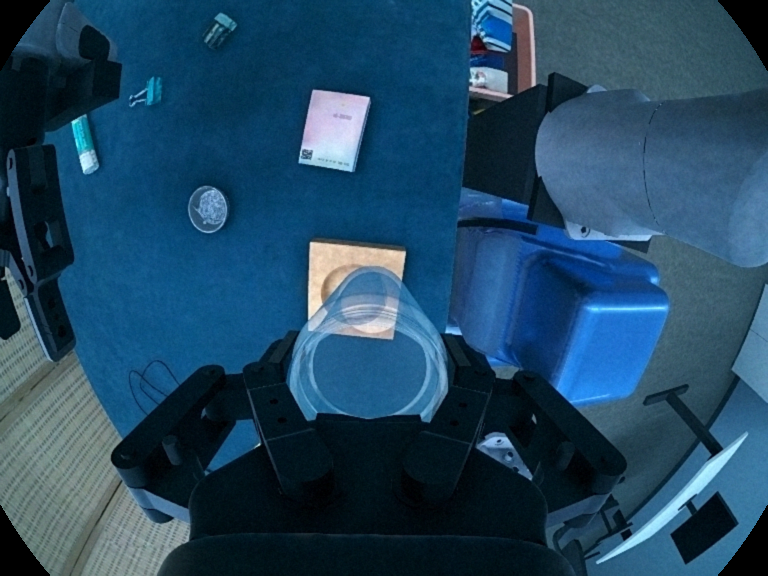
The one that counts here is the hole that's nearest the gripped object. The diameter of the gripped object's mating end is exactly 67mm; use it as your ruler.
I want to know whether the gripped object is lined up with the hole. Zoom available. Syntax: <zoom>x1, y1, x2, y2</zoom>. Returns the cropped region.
<zoom>170, 220, 520, 570</zoom>
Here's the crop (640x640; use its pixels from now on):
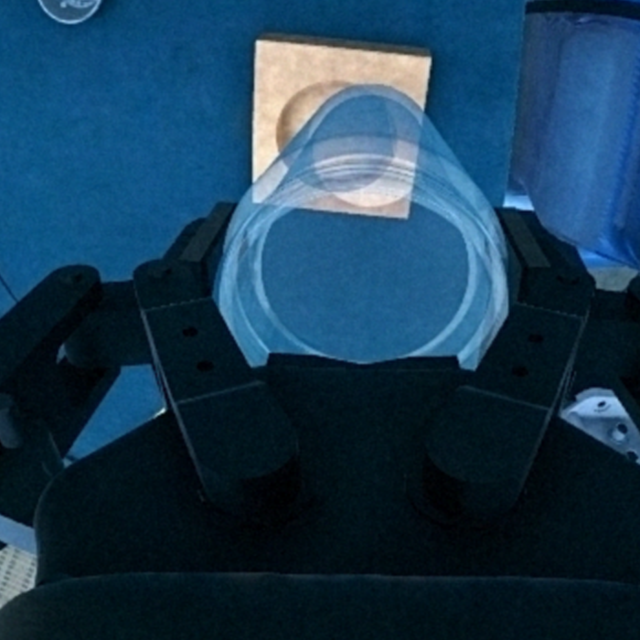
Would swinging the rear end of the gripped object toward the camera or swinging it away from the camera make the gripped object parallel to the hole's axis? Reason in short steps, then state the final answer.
If it were straight, the gripped object would be seen about 25° from end-on
It's seen about 11° from end-on
Its rear end leans 25 - 11 = 14° toward the camera, so its leading end points away from the camera
Answer: Away
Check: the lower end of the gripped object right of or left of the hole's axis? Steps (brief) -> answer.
Leading end at [370, 145], hole at [335, 139]
Gap along the axis ≈ 18.8 mm
Pushed straight in, it lands at [371, 131]
Its miss has a component of 33.8 px right
Scale that way ≈ 1.78 px/mm
Offset = 33.8 / 1.78 = 19.0 mm
Answer: Right
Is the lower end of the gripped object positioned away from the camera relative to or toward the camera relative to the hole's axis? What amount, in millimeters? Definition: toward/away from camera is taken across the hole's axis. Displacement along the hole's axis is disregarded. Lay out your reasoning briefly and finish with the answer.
Leading end at [370, 145], hole at [335, 139]
Gap along the axis ≈ 18.8 mm
Pushed straight in, it lands at [371, 131]
Its miss has a component of 11.9 px toward the camera
Scale that way ≈ 1.63 px/mm
Offset = 11.9 / 1.63 = 7.3 mm
Answer: Toward, 7.3 mm
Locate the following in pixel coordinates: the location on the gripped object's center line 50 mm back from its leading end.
[369, 166]
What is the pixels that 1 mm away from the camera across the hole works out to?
1.6
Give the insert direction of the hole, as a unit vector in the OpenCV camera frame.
[-0.01, -0.38, 0.92]
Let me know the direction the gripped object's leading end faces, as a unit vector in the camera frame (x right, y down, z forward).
[-0.03, -0.15, 0.99]
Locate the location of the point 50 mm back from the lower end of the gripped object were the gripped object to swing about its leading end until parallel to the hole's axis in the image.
[367, 192]
